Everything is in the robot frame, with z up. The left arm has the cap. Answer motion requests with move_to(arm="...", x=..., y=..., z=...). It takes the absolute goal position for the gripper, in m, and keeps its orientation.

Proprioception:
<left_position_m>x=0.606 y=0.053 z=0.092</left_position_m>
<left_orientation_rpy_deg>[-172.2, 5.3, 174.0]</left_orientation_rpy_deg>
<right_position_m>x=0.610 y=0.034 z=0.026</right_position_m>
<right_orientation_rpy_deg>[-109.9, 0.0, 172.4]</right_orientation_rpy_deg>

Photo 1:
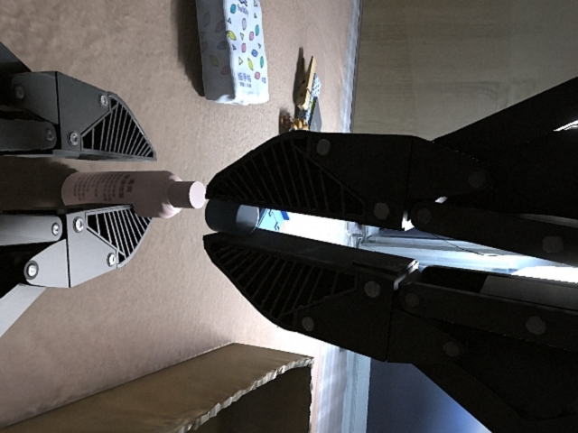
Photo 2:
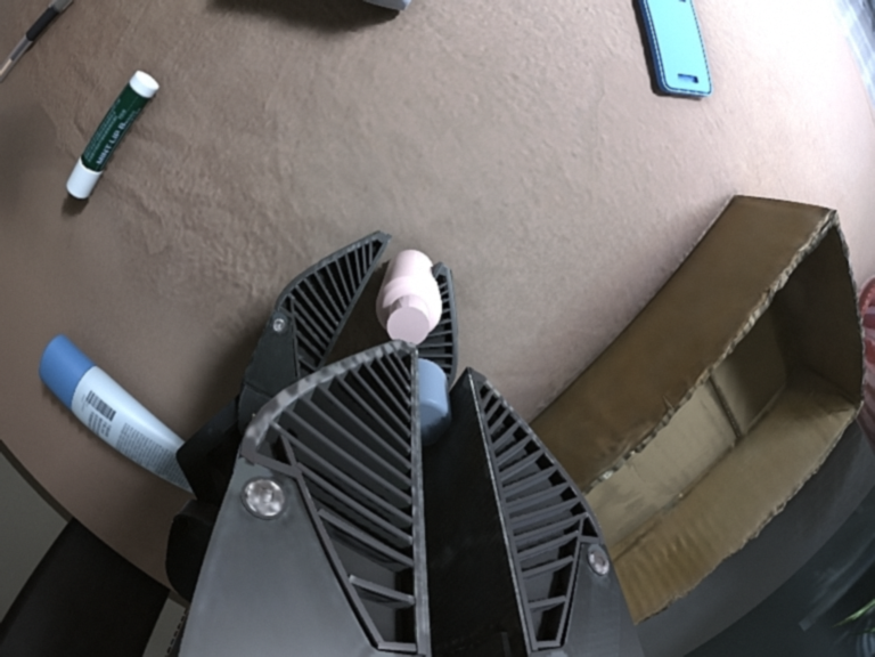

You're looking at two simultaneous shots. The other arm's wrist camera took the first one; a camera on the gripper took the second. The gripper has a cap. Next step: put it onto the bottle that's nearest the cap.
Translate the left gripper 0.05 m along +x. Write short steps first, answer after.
Now at x=0.606 y=0.053 z=0.092
Move by x=0.050 y=0.000 z=0.000
x: 0.606 + 0.050 = 0.656
y: 0.053 + 0.000 = 0.053
z: 0.092 + 0.000 = 0.092
So: move_to(arm="left", x=0.656, y=0.053, z=0.092)

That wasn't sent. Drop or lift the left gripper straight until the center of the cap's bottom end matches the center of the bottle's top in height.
move_to(arm="left", x=0.606, y=0.053, z=0.078)
